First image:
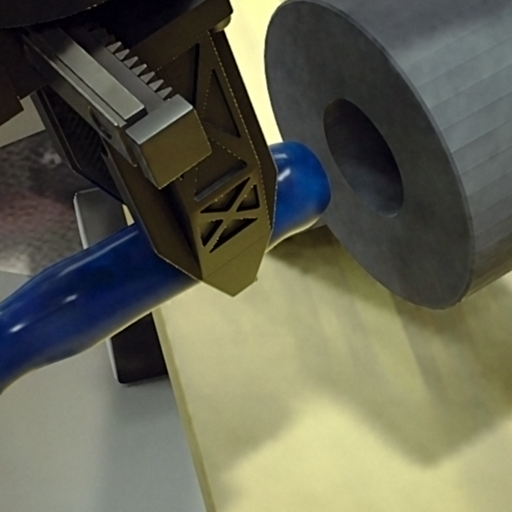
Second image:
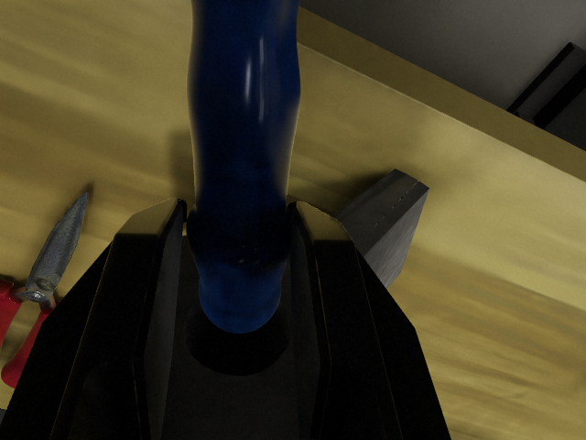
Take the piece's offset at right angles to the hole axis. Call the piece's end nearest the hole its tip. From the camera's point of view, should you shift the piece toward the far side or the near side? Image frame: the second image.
The far side

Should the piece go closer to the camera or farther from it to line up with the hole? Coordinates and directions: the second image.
Farther
